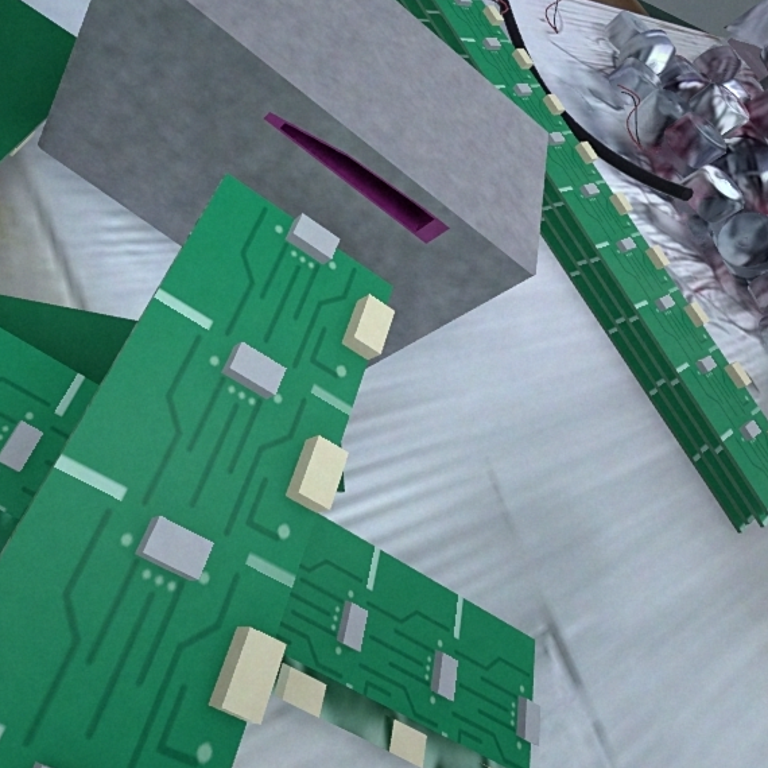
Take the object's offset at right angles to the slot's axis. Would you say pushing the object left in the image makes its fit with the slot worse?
Yes

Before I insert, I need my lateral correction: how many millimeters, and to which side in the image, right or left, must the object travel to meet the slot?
3 mm, right

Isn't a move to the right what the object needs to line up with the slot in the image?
Yes

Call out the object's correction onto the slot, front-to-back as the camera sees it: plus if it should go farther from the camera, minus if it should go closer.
+6 mm

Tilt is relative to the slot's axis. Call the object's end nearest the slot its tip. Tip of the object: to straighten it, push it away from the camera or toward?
Away
